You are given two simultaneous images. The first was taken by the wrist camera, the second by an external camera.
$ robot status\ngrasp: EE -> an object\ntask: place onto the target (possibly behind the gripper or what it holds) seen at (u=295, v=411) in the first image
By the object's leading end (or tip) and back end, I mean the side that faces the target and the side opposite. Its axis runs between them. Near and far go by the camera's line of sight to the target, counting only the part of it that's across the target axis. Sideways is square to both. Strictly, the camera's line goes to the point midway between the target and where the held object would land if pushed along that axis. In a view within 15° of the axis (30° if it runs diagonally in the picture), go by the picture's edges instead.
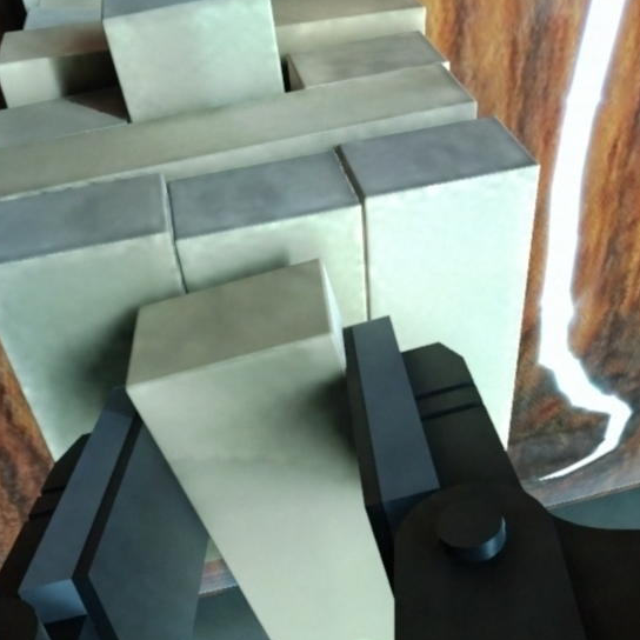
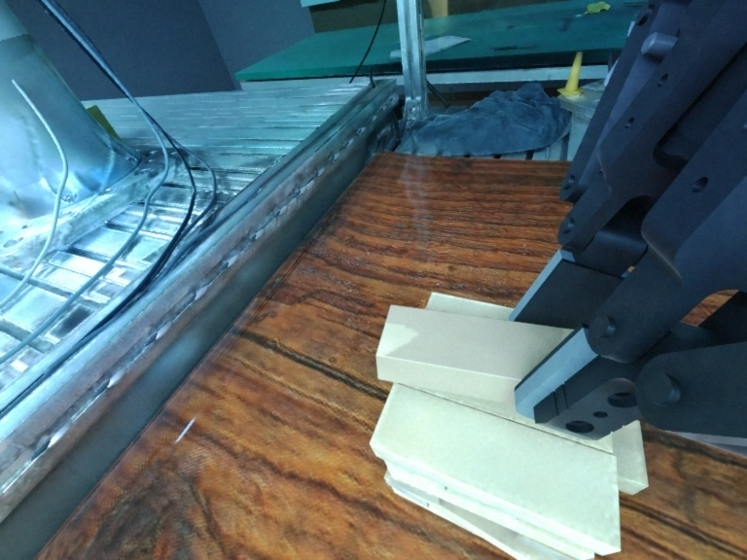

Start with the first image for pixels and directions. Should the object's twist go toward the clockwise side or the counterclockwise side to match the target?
clockwise
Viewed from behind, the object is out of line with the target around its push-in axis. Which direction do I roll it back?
Clockwise
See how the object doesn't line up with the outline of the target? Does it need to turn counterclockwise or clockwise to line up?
clockwise
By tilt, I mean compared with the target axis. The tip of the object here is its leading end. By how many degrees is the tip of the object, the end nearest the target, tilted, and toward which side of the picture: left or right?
7° to the right
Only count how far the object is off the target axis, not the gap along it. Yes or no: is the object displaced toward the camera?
No
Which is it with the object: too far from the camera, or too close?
Too far from the camera, 5 mm.
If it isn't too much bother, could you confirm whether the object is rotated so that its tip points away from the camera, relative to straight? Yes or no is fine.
Yes
